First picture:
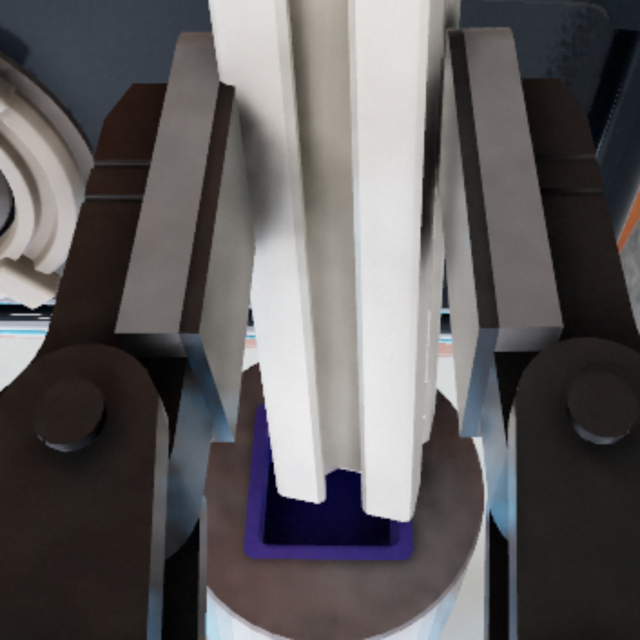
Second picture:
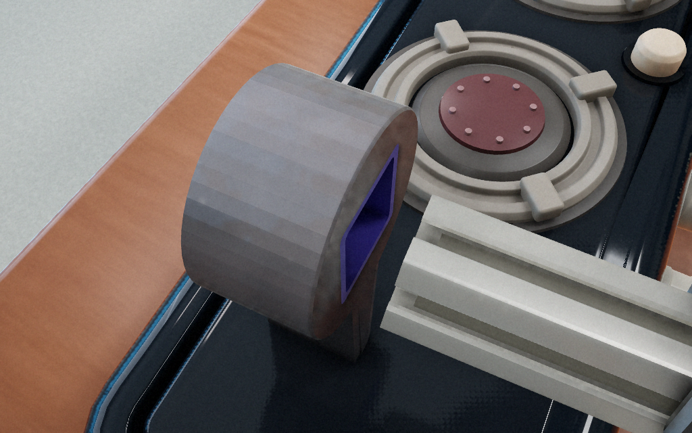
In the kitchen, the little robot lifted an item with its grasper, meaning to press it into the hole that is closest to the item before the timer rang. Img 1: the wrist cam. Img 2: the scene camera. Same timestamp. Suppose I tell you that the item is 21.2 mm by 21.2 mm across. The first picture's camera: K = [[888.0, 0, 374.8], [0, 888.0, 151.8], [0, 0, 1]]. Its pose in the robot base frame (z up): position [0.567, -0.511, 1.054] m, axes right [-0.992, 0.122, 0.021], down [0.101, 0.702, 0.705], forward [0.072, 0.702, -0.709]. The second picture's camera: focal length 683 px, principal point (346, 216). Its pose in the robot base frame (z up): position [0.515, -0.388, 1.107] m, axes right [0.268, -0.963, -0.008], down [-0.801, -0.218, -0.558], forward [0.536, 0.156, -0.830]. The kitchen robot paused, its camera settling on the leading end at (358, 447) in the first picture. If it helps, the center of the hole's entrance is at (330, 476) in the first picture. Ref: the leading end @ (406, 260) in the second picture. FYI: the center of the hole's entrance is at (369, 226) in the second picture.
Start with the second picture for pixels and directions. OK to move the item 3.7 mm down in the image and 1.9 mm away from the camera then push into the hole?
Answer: No. That move goes the wrong way. Tilt the item's back end 7° toward the camera, pivoting on its leading end. Roll it 14° counterclockwise, as seen from its back end. Move the item 3.7 mm up in the image and 1.9 mm away from the camera. Then push it straight in.
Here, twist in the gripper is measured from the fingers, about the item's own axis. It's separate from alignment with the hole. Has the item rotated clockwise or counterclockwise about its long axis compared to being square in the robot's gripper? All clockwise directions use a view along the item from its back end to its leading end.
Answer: Clockwise
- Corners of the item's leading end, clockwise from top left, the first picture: (313, 380), (436, 404), (411, 523), (274, 494)
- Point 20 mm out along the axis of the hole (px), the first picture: (334, 416)
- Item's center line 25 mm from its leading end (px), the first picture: (355, 347)
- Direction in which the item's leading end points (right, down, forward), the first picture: [0.01, 0.77, 0.63]
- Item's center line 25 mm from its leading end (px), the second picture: (524, 308)
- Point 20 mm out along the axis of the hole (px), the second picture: (459, 262)
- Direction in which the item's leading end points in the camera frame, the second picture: [-0.92, -0.36, 0.14]
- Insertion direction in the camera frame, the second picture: [-0.90, -0.37, 0.25]
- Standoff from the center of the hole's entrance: 10.2 mm
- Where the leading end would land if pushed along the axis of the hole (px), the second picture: (360, 241)
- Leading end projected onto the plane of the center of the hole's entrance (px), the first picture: (355, 476)
